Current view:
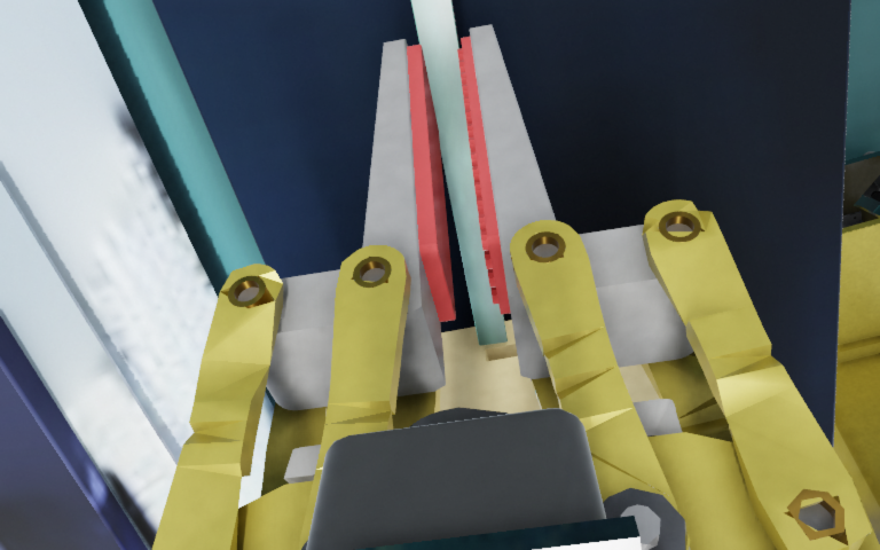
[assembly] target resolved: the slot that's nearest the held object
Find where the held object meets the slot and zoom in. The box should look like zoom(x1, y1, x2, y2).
zoom(450, 250, 570, 370)
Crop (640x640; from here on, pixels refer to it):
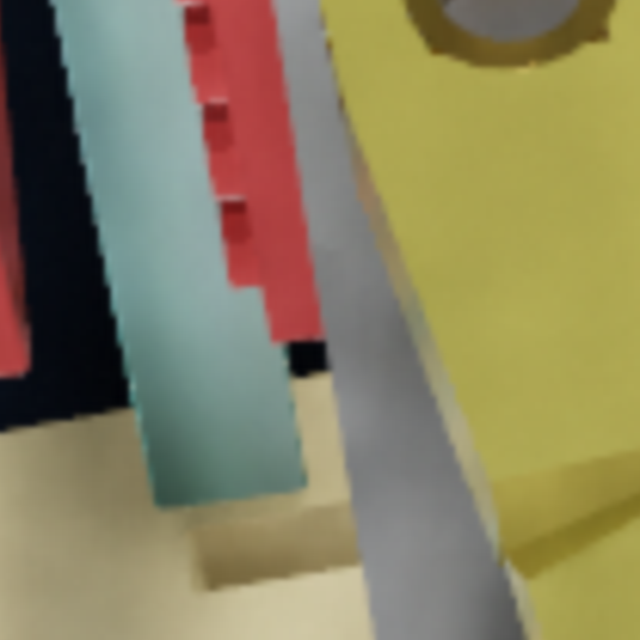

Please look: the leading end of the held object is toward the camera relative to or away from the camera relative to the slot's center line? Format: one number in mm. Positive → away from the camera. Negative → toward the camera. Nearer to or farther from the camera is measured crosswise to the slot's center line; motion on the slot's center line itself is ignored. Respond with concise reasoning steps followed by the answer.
Leading end at (230,491), slot at (288,544)
Gap along the axis ≈ 1.3 mm
Pushed straight in, it lands at (235,504)
Its miss has a component of 54.4 px away from the camera
Scale that way ≈ 16.16 px/mm
Offset = 54.4 / 16.16 = 3.4 mm
Answer: +3.4

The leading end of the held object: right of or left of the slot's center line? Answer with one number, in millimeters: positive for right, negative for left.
-2.0

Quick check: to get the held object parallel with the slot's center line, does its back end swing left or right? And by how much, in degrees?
6° left

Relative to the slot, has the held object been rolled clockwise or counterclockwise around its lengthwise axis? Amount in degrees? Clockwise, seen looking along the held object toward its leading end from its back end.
0°

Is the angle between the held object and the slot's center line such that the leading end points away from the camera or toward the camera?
toward

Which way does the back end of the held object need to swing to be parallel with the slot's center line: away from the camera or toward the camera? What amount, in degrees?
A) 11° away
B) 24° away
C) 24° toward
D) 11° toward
D
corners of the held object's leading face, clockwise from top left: (153,491), (306,470), (309,491), (154,512)
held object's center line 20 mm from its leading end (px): (178,204)
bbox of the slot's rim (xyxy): [184, 494, 393, 594]
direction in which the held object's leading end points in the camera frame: [0.17, 0.76, 0.63]
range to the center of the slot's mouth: 22.3 cm
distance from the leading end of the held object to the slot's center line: 3.9 mm
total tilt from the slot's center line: 13°
